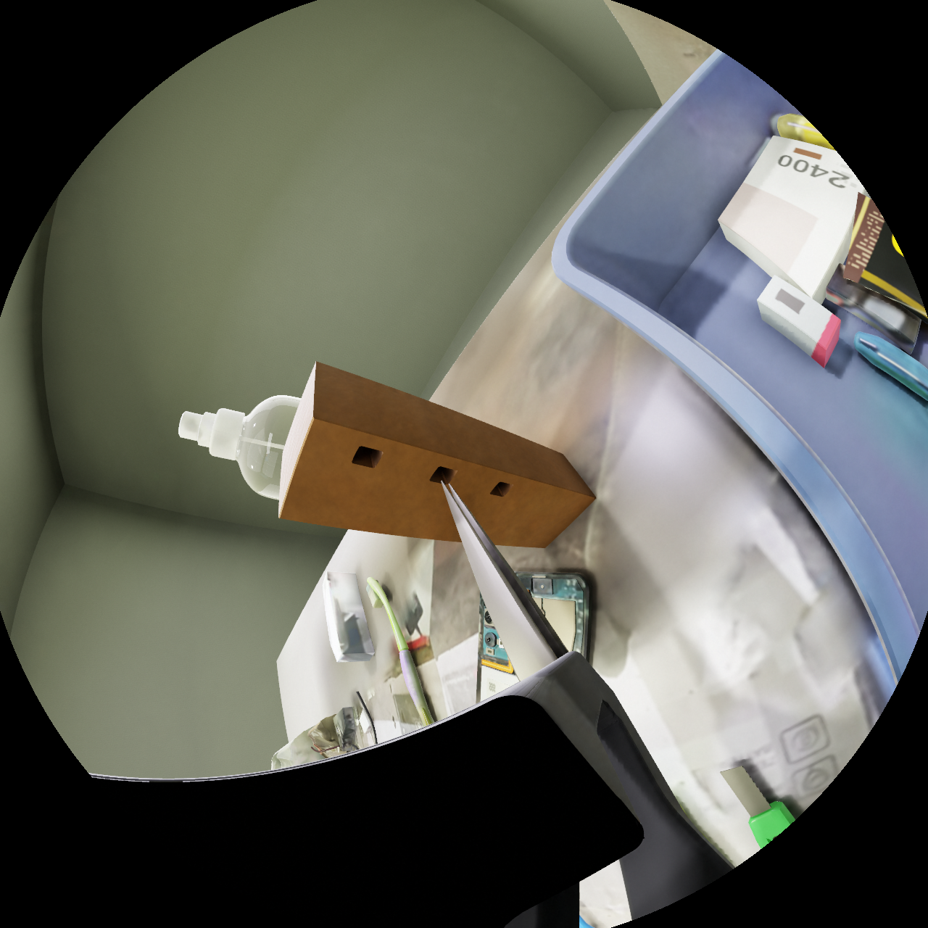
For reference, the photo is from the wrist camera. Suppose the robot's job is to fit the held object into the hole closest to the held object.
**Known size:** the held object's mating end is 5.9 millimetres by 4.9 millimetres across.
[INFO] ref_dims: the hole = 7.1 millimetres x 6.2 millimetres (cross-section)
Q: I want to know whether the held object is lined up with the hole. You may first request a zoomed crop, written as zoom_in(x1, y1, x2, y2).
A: zoom_in(380, 450, 520, 590)
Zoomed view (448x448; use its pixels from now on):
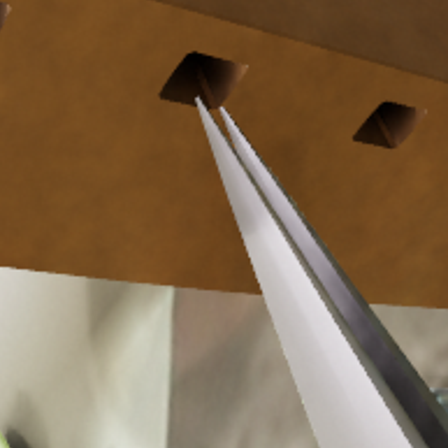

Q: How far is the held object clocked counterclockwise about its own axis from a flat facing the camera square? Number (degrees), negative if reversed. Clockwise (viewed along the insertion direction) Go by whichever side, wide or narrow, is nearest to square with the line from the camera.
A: +30

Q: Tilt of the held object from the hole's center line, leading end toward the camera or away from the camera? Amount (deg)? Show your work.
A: If it were straight, the held object would be seen about 50° from end-on
It's seen about 48° from end-on
Its rear end leans 50 - 48 = 2° toward the camera, so its leading end points away from the camera
Final answer: Away, 2°

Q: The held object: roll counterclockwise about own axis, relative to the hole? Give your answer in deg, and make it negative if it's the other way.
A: -10

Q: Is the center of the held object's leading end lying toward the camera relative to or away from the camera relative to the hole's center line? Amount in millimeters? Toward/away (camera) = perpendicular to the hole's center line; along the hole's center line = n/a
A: Toward, 2.7 mm

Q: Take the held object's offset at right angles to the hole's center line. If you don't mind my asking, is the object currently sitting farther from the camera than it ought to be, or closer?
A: closer

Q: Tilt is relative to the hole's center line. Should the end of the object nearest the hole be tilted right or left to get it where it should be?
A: right

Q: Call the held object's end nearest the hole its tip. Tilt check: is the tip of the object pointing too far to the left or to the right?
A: left

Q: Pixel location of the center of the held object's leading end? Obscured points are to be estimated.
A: (210, 103)

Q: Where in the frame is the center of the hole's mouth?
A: (203, 81)

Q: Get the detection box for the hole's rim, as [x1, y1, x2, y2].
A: [155, 50, 250, 111]

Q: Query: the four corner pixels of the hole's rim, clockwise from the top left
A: (188, 50), (250, 66), (217, 111), (155, 97)

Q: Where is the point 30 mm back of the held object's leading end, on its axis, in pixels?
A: (355, 380)

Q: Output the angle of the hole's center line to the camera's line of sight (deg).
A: 48°

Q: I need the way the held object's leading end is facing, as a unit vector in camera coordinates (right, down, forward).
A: [-0.38, -0.63, 0.68]

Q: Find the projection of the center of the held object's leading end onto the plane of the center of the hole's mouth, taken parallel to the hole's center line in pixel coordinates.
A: (193, 64)
